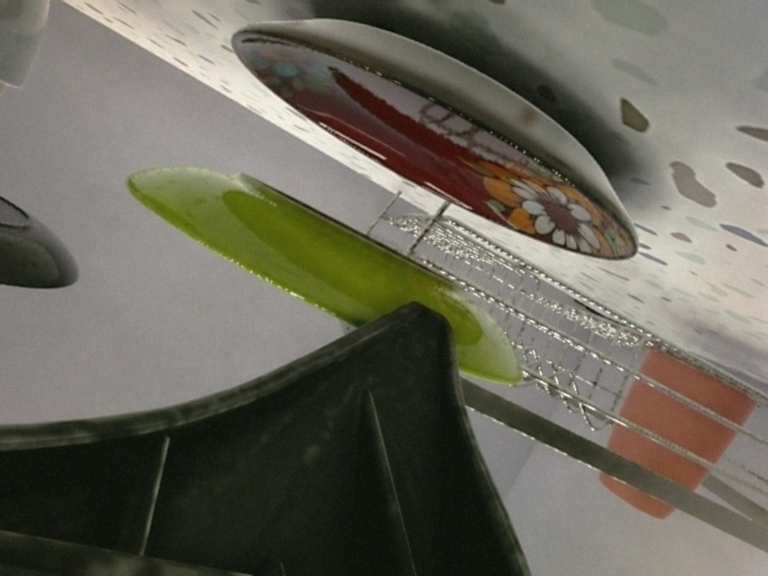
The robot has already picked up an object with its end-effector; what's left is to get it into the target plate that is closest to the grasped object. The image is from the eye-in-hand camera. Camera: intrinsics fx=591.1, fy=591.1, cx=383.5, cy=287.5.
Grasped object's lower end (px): [355, 231]
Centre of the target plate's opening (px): [429, 161]
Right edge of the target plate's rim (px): [606, 257]
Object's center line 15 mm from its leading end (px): [337, 267]
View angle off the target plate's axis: 81°
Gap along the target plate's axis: 36 mm
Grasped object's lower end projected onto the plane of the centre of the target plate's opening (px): [402, 142]
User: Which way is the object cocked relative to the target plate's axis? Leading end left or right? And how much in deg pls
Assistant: 0°
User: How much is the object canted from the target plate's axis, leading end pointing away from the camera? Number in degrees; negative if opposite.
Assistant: -1
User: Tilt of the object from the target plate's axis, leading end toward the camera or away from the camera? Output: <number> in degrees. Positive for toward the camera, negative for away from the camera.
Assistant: 1
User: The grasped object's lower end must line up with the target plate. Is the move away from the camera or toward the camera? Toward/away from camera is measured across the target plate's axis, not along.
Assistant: Away
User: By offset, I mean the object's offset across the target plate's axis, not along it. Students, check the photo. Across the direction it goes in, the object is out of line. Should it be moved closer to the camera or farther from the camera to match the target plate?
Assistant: Farther
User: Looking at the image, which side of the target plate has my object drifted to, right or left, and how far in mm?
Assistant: Left, 12 mm
